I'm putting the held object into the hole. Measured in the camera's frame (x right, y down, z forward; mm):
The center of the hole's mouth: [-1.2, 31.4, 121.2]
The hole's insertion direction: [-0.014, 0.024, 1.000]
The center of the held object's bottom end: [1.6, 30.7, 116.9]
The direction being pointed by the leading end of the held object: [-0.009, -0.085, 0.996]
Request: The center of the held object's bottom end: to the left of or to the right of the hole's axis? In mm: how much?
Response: right, 2.8 mm
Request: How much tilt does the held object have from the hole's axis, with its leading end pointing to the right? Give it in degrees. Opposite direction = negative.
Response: 0
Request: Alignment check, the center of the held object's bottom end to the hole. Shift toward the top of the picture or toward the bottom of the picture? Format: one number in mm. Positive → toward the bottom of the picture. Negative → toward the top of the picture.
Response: +0.5
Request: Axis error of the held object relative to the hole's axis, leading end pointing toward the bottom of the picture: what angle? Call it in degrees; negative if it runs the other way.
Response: -6
